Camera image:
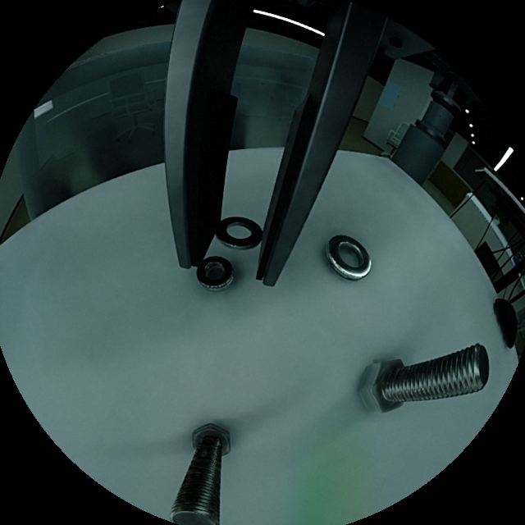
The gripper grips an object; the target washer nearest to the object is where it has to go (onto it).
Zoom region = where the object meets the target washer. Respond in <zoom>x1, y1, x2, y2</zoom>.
<zoom>200, 180, 340, 320</zoom>
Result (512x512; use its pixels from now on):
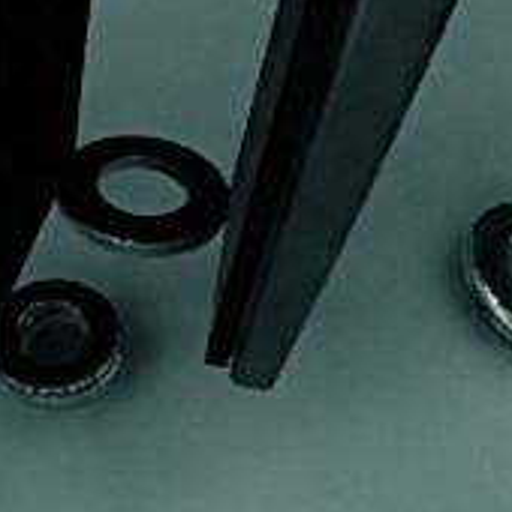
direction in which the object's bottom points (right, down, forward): [-0.20, 0.66, 0.72]
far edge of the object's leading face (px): (139, 147)
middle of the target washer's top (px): (53, 333)
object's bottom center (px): (142, 197)

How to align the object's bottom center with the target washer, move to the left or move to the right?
left

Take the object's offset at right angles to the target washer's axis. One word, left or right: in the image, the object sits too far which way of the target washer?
right
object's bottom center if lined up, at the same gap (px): (44, 207)

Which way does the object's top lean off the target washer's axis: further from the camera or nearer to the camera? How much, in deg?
9° further

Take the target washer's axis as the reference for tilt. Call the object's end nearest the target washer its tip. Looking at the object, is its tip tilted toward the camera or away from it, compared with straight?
toward
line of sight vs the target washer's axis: 30°
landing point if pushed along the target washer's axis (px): (128, 323)

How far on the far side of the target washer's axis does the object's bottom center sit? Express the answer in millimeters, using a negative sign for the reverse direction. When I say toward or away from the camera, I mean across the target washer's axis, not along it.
1.8

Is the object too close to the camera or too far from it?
Too far
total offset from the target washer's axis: 11.1 mm
